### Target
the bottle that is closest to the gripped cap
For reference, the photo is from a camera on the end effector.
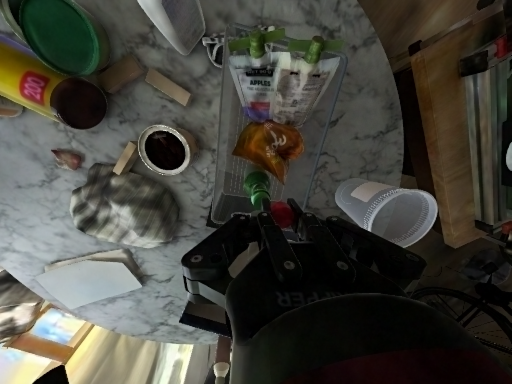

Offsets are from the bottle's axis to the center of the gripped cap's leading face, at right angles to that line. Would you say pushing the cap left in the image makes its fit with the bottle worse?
No
